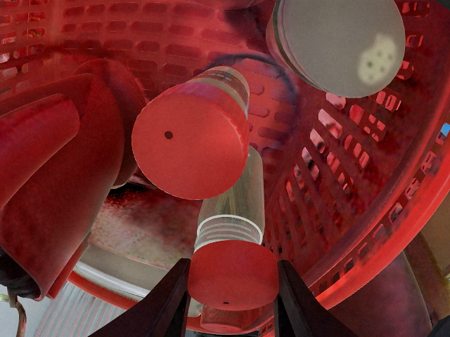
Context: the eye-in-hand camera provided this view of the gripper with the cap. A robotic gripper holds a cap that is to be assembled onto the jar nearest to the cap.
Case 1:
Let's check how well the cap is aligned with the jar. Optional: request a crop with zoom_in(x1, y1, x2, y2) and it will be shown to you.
zoom_in(160, 170, 310, 320)
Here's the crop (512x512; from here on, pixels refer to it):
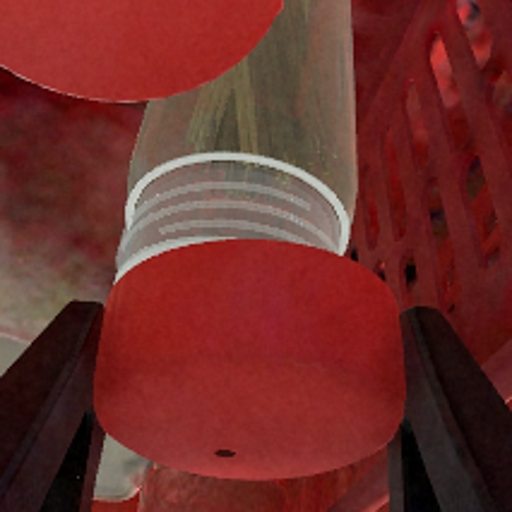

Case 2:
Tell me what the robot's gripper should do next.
Swing the cap's rear end 3° to the left, pivoting on its leading end. Shift the cap 4.3 mm to the left and 2.2 mm away from the viewer. Then slide it straight on.
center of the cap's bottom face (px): (252, 328)
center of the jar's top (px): (225, 310)
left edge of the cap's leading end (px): (104, 314)
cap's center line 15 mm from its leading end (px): (247, 419)
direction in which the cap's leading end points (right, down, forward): [0.06, -0.52, 0.85]
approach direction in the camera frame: [0.12, -0.54, 0.83]
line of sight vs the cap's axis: 58°
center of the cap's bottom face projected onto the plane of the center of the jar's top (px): (254, 306)
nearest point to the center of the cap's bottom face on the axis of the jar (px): (222, 332)
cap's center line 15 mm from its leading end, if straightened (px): (241, 419)
